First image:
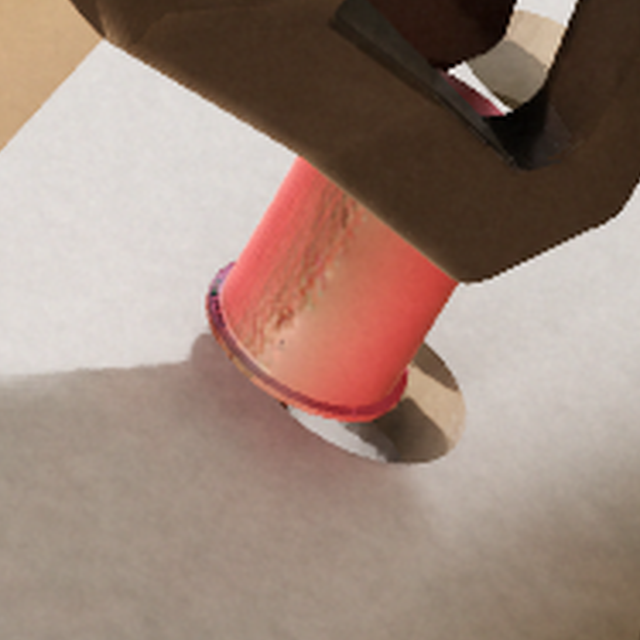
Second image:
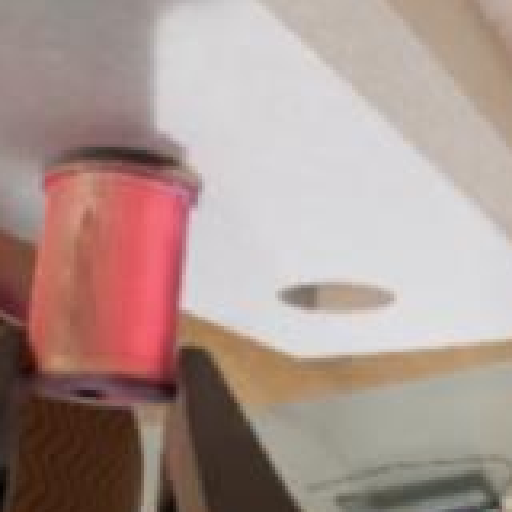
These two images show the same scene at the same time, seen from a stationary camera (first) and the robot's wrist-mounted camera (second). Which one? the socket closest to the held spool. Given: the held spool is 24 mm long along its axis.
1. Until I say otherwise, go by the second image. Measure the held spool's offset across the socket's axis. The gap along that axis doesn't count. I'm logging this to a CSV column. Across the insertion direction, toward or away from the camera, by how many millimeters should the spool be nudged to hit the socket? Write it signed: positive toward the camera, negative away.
-8
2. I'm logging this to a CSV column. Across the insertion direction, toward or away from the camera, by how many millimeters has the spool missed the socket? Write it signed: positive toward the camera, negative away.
8
